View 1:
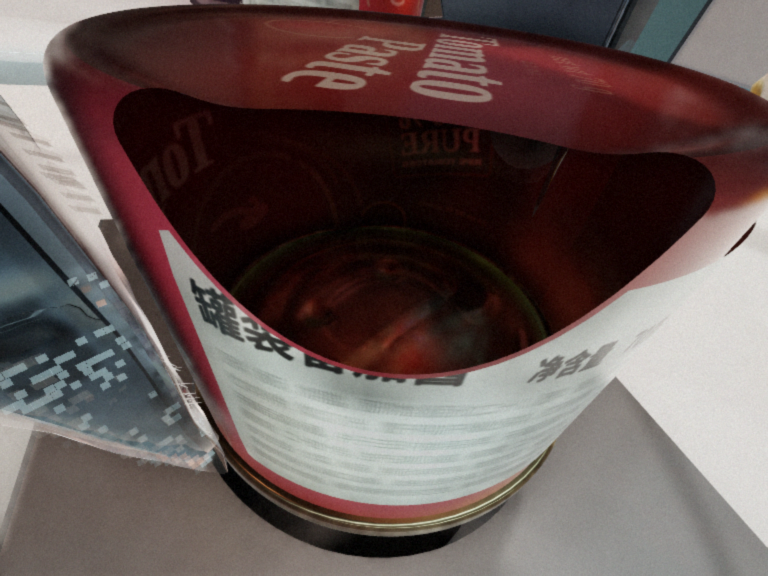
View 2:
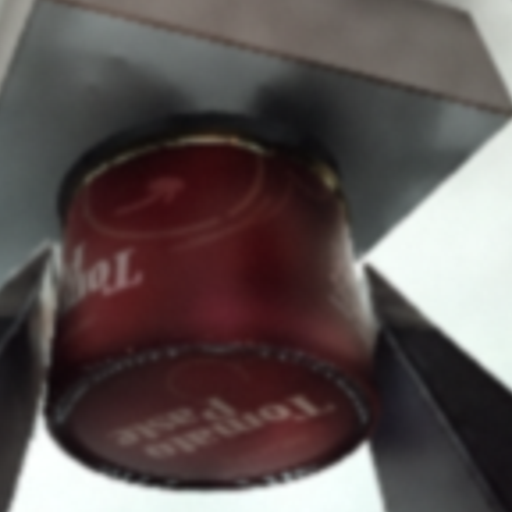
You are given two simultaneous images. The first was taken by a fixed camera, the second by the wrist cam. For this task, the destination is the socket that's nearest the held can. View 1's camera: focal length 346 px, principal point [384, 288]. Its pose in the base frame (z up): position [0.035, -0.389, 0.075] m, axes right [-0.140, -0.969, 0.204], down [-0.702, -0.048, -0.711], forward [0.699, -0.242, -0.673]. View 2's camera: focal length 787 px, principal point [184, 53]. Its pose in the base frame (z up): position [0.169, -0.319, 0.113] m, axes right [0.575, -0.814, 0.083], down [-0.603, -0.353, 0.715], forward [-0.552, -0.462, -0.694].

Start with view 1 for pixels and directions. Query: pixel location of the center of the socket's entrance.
[376, 352]

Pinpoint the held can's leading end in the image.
[384, 334]

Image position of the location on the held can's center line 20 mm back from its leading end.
[398, 228]

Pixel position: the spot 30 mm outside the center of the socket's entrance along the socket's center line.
[428, 194]

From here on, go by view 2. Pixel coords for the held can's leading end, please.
[205, 222]

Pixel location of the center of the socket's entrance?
[200, 202]

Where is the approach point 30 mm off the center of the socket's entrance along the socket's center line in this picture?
[217, 353]

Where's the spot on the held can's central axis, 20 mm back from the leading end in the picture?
[208, 317]

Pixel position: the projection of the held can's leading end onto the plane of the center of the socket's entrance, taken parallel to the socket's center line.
[202, 202]

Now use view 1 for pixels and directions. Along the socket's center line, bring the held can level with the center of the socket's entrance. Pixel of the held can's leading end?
[378, 351]

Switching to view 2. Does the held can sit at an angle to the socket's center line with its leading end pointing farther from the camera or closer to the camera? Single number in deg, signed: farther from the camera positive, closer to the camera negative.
6

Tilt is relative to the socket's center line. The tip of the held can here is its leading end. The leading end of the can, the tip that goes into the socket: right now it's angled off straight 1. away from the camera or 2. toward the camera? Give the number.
1

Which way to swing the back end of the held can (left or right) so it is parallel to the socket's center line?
Right

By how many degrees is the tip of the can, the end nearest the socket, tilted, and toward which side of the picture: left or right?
4° to the right
